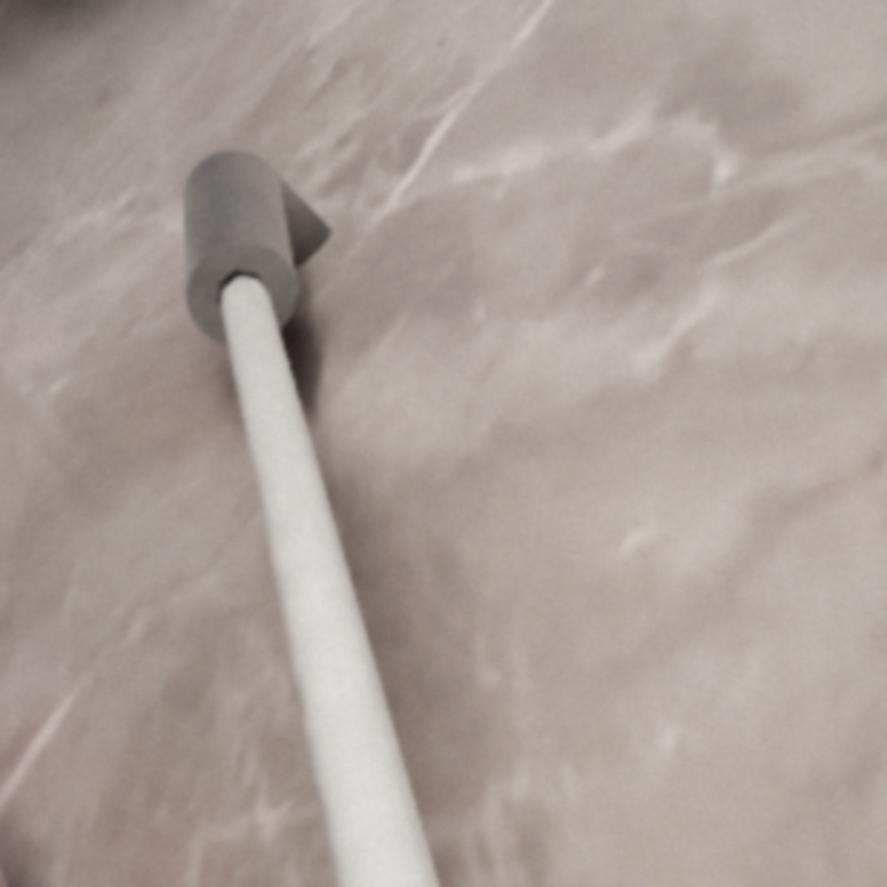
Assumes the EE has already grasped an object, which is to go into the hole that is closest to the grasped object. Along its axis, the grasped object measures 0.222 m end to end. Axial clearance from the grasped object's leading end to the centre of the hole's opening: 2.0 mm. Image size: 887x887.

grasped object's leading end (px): (240, 282)
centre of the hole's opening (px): (241, 294)
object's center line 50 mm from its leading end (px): (273, 419)
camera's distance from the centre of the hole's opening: 26.2 cm
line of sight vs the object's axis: 17°
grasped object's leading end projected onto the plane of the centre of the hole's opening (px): (239, 276)
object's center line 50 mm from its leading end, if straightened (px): (258, 472)

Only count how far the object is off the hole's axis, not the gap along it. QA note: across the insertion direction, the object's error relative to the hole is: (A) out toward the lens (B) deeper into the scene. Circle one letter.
A

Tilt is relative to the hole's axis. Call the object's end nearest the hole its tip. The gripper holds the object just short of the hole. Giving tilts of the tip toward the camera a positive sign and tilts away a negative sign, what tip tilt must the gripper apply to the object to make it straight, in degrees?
+7°

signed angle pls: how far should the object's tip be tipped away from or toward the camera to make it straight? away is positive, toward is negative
-7°

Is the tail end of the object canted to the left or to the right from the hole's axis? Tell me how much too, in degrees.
right, 3°

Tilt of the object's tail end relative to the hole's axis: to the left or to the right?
right
